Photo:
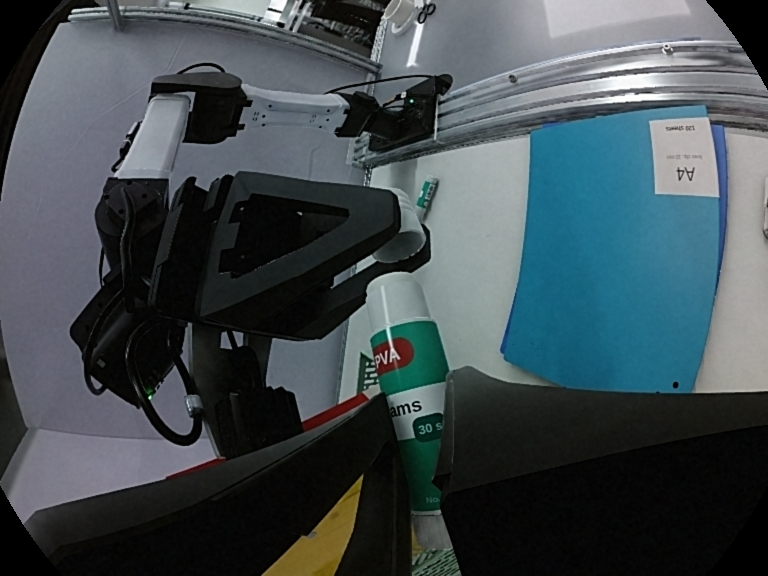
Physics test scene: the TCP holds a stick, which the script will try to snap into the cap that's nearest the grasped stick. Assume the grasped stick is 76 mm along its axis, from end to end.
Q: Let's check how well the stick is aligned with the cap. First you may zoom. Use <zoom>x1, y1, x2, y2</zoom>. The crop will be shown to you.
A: <zoom>190, 170, 580, 560</zoom>
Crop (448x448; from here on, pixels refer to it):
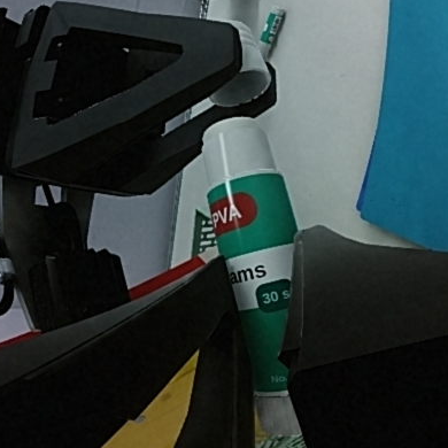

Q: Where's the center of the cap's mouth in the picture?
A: (240, 88)

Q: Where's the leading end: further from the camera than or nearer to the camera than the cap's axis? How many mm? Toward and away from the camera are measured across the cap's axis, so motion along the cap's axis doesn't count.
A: nearer, 6.4 mm

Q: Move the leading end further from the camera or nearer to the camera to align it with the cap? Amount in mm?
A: further, 6.4 mm

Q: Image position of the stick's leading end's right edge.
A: (259, 122)

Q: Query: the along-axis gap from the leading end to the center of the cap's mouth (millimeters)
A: 15.1 mm

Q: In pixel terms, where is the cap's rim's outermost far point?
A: (244, 102)

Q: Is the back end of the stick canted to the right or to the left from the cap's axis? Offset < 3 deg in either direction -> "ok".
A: left

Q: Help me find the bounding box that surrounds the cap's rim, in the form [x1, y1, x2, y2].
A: [212, 70, 267, 104]

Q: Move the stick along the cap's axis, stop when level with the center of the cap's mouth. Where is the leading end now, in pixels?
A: (215, 85)

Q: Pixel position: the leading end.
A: (231, 130)

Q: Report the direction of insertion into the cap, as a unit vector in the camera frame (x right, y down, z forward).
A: [-0.28, -0.87, 0.41]

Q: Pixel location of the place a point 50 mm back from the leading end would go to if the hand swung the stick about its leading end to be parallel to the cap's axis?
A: (292, 319)

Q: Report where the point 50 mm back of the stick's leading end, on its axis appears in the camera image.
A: (278, 323)

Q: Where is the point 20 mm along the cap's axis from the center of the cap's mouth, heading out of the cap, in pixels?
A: (262, 147)

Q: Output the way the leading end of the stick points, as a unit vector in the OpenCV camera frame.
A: [-0.21, -0.88, 0.43]
